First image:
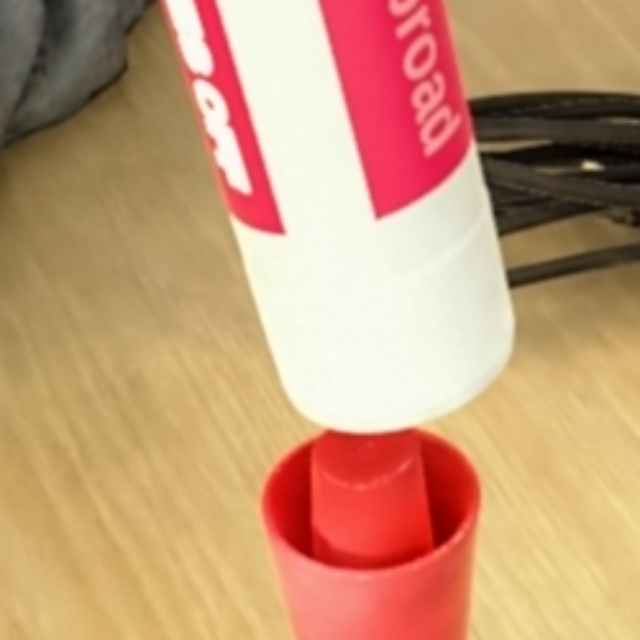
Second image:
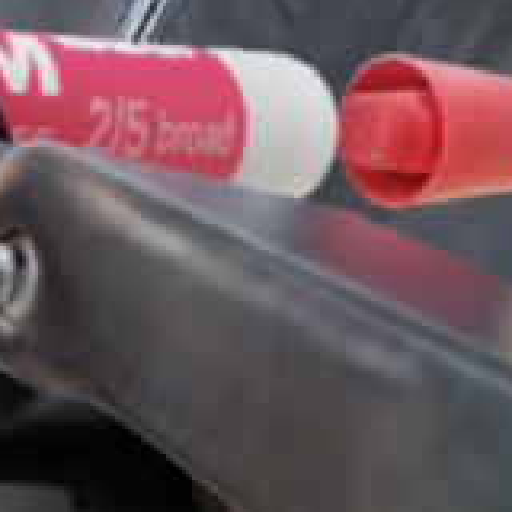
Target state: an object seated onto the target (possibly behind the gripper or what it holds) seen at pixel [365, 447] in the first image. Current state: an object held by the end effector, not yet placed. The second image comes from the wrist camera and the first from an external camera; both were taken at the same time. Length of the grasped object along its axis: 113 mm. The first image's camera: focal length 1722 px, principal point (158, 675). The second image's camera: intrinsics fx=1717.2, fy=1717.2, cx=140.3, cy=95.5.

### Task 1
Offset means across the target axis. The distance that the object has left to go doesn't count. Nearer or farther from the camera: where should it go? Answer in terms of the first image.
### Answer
farther

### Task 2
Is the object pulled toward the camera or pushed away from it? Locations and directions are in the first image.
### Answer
pulled

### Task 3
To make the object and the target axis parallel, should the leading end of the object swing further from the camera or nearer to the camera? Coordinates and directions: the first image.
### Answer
further

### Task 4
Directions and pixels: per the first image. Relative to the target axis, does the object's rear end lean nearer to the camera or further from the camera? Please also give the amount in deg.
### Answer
further, 5°

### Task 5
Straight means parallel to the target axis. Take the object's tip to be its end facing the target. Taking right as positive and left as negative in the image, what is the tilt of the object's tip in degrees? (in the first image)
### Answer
10°

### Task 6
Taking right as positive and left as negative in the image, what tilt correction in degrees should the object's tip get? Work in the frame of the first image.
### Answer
-10°
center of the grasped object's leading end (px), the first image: (399, 360)
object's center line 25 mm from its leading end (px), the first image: (320, 66)
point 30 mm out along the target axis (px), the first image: (342, 130)
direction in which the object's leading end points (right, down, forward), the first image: [0.31, 0.68, 0.66]
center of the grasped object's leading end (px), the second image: (278, 130)
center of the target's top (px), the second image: (358, 130)
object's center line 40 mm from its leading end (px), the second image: (42, 120)
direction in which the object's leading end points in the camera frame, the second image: [0.66, 0.04, 0.75]
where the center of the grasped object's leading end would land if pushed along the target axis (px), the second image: (339, 132)
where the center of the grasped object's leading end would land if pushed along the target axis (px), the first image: (404, 455)
